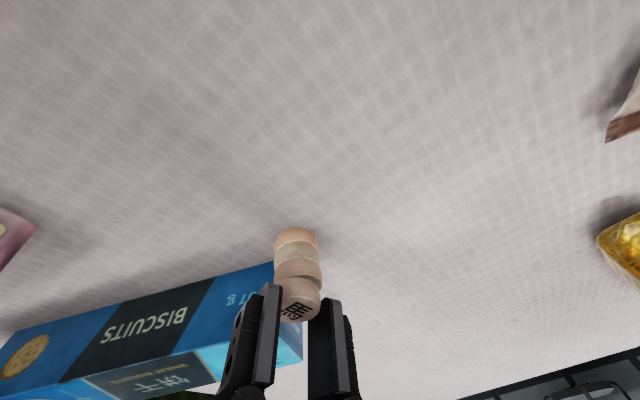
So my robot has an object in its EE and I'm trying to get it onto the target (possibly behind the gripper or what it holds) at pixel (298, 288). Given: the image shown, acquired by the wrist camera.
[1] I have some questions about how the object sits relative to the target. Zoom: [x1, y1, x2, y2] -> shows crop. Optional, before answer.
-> [250, 240, 350, 340]
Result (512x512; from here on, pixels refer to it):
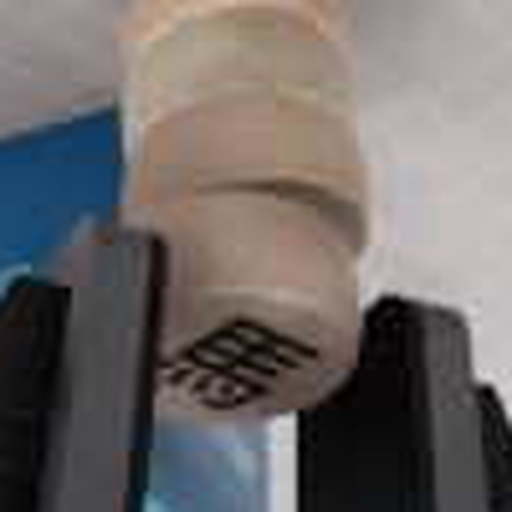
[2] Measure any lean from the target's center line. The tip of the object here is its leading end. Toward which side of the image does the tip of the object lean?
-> Right
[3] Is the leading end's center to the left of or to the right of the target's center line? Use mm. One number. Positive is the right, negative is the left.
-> -2.2
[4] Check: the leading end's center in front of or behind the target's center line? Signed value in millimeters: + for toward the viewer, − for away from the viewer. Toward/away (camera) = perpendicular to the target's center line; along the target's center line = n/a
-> 1.6
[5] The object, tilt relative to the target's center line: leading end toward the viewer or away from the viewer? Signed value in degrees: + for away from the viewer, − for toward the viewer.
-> 1.8
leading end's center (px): [228, 261]
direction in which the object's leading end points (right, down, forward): [-0.06, -0.63, 0.78]
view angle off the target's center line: 59.2°
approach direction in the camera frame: [-0.12, -0.65, 0.75]
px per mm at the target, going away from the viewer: 5.4
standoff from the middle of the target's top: 2.2 mm
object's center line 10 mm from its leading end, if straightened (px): [233, 360]
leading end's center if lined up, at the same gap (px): [251, 268]
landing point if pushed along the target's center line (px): [227, 241]
